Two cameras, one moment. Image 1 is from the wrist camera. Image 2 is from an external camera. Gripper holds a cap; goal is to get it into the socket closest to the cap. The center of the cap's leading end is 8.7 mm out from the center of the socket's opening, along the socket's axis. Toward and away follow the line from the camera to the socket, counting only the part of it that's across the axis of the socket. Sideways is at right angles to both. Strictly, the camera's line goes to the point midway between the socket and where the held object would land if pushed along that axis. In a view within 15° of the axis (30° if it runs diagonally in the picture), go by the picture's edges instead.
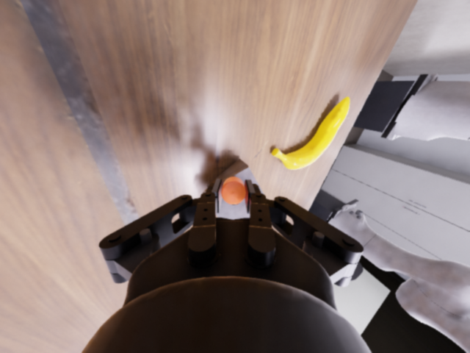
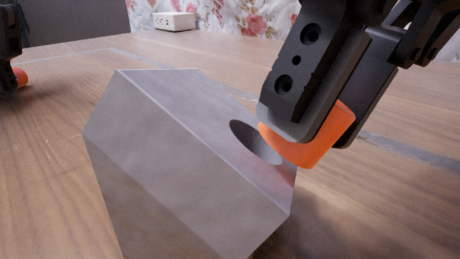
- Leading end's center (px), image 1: x=233, y=187
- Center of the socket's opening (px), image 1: x=233, y=194
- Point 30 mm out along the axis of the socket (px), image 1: x=231, y=202
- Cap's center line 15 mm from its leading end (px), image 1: x=233, y=190
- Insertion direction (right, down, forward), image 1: [0.06, -0.15, 0.99]
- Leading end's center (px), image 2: x=285, y=144
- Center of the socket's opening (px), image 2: x=256, y=141
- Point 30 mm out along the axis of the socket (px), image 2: x=302, y=85
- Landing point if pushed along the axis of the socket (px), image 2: x=271, y=160
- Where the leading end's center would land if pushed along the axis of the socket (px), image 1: x=234, y=185
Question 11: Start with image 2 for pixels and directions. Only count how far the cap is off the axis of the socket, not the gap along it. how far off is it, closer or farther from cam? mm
closer, 5.9 mm
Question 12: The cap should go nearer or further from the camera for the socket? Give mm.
Further, 5.9 mm.
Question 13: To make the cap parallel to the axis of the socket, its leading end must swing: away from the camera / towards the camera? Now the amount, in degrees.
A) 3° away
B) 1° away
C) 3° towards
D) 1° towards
C
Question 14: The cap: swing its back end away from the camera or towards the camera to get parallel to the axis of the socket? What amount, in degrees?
3° away
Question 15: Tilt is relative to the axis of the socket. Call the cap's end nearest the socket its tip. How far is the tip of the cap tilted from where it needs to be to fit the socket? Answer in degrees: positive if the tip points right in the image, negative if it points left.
+2°
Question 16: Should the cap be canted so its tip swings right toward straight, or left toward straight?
Left
